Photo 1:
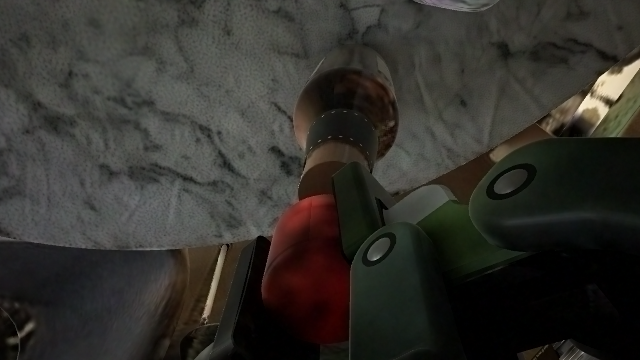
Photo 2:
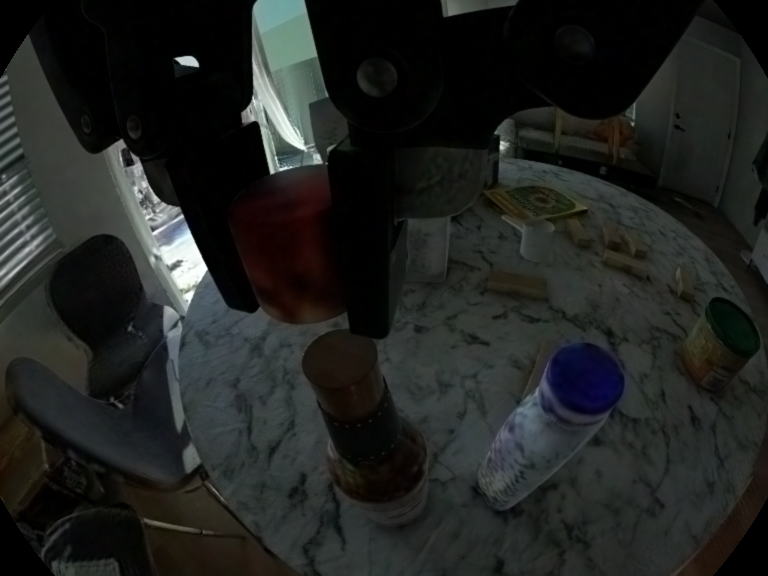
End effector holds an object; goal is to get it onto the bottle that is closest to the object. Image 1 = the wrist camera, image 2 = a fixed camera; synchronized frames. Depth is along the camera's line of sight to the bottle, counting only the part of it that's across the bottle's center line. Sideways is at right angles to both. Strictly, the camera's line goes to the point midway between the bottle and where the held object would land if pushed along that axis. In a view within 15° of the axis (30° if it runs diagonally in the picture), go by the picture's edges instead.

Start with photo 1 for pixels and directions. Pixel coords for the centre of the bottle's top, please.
(333, 194)
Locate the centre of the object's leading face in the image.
(327, 242)
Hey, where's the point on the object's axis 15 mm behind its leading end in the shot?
(329, 282)
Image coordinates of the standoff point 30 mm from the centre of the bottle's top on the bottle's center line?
(323, 251)
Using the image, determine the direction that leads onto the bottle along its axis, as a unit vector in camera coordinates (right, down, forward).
[0.10, -0.40, 0.91]
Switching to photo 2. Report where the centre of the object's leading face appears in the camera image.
(313, 278)
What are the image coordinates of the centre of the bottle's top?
(338, 355)
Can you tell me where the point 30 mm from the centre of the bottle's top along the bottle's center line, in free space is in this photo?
(308, 263)
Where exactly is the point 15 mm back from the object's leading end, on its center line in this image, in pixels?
(298, 217)
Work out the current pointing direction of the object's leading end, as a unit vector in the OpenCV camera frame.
[0.05, 0.72, 0.69]
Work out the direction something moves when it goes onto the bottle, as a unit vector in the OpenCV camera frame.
[0.11, 0.78, 0.61]
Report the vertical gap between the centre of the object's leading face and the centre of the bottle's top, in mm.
26.4
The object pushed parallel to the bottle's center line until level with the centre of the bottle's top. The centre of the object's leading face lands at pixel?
(339, 356)
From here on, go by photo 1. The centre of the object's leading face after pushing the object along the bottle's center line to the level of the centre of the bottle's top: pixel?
(334, 194)
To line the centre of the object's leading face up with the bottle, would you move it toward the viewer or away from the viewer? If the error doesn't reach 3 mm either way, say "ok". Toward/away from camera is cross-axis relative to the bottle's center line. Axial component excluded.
ok
